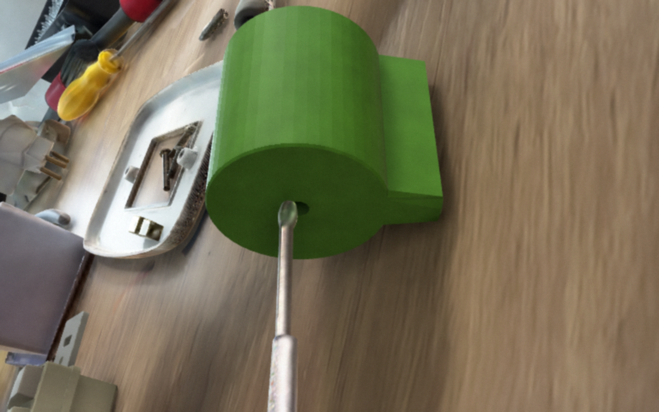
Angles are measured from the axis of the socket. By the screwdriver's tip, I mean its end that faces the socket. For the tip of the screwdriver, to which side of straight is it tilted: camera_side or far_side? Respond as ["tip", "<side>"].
["tip", "far_side"]
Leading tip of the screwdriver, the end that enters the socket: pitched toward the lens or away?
Away
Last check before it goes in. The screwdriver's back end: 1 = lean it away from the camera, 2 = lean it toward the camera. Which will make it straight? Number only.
1
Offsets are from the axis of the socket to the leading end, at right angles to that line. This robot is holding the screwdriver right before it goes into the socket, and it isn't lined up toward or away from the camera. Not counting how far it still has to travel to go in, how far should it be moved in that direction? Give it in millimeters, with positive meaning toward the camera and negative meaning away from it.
-2.5 mm
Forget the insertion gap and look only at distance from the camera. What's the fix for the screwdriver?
Move it away from the camera.
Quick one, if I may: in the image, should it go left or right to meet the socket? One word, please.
right
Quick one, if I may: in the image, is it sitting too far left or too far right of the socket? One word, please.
left
